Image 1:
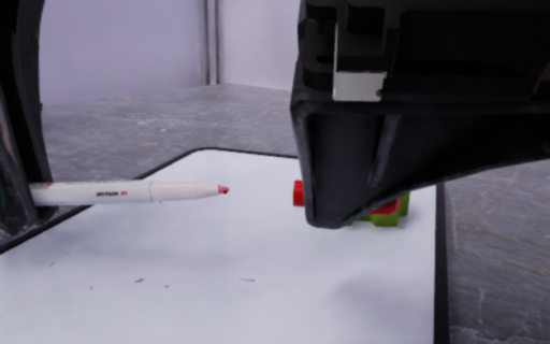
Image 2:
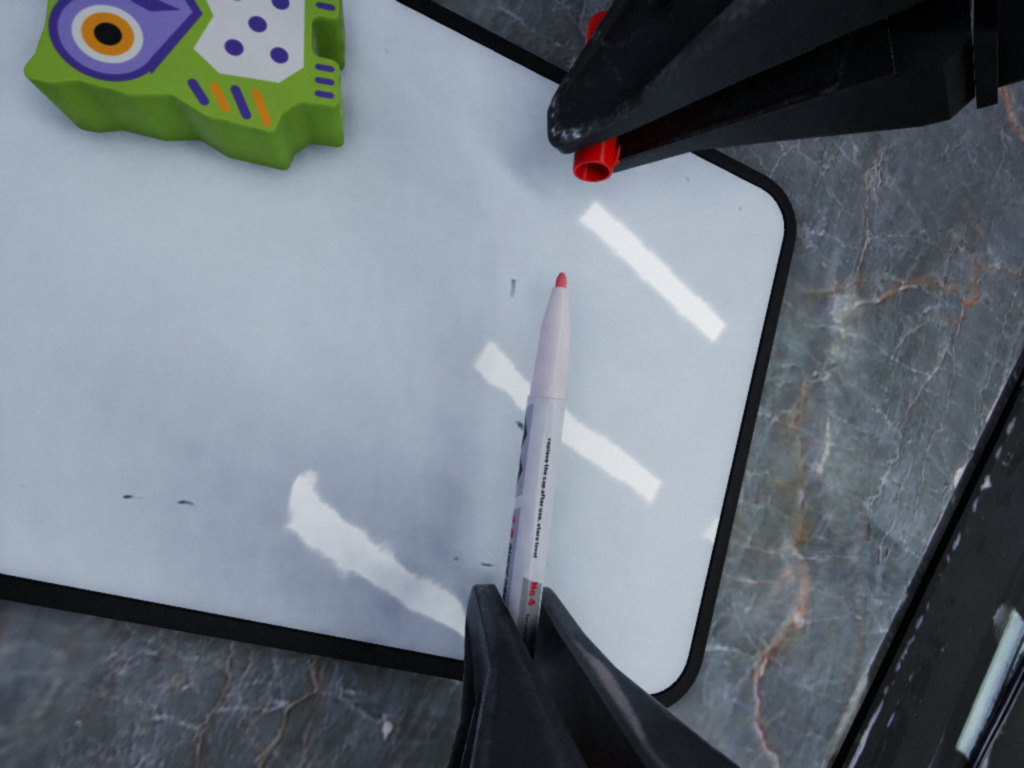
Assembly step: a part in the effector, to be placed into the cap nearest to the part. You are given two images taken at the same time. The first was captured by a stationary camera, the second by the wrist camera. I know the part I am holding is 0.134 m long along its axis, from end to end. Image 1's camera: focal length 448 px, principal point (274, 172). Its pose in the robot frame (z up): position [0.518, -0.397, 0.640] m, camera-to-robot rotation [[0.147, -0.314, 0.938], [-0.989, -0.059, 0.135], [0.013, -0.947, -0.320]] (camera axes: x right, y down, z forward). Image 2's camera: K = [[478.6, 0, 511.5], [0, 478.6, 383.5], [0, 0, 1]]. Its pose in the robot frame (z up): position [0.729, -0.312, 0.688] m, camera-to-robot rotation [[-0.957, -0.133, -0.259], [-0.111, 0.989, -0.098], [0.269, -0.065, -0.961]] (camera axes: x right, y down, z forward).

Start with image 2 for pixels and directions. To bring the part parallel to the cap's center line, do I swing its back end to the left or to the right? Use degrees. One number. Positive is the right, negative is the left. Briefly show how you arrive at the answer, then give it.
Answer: Leading end at (562, 272)
50 mm back along its center line: (538, 463)
If it were straight, that would be at (541, 465)
The difference has a component of 3.0 px to the left
At about 3.92 px/mm, that's 3.0 / 3.92 = 0.8 mm
Its back end leans asin(0.8 / 50) = 1° that way, so its leading end points to the right
Answer: 1
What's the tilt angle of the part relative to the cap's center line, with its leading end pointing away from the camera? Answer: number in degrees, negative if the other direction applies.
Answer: -4
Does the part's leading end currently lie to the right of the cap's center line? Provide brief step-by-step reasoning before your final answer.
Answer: Leading end at (562, 272), cap at (592, 172)
Gap along the axis ≈ 27.8 mm
Pushed straight in, it lands at (573, 171)
Its miss has a component of 18.8 px to the left
Scale that way ≈ 3.8 px/mm
Offset = 18.8 / 3.8 = 4.9 mm
Answer: no
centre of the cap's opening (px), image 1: (294, 193)
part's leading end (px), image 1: (229, 189)
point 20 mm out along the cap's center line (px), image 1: (245, 190)
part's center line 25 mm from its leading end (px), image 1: (171, 191)
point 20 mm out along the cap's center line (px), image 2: (584, 245)
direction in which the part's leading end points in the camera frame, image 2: [0.12, -0.99, 0.01]
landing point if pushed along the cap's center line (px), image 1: (295, 193)
